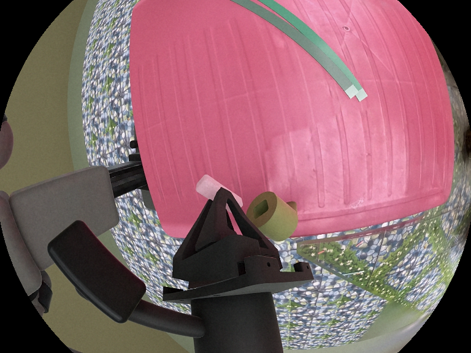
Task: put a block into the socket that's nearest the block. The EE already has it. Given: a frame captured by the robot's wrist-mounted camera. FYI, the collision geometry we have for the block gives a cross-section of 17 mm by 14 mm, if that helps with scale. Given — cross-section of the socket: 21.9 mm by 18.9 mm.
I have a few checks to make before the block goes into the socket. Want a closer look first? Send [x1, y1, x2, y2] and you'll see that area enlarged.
[180, 150, 290, 260]
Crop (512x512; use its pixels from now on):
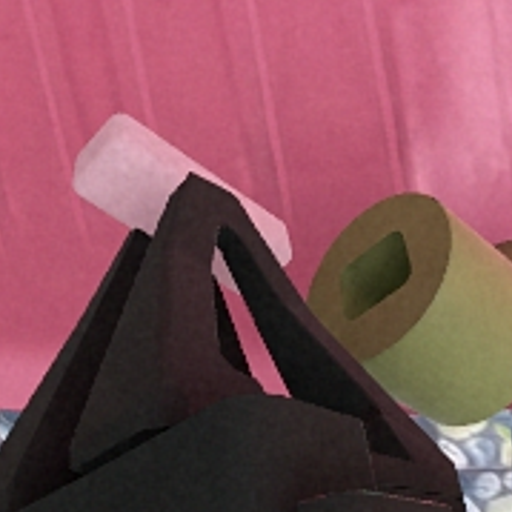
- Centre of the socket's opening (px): x=373, y=275
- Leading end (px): x=269, y=263
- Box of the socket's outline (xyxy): [339, 231, 411, 320]
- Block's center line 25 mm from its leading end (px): x=185, y=209
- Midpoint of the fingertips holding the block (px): x=187, y=202
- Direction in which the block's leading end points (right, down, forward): [0.73, 0.55, 0.41]
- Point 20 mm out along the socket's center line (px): x=318, y=236
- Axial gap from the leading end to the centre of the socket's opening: 26.9 mm
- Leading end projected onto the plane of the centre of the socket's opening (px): x=347, y=314
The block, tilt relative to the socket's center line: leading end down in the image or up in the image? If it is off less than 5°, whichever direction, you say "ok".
ok
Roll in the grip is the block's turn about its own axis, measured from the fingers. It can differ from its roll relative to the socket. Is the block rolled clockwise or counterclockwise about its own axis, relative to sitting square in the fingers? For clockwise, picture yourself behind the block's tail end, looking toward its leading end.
Counterclockwise
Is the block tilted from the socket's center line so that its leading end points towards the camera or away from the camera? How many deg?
1° away
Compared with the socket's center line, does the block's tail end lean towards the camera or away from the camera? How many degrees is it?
1° towards
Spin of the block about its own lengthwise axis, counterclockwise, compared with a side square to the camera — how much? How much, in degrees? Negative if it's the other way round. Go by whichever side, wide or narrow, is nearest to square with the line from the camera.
-28
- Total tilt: 1°
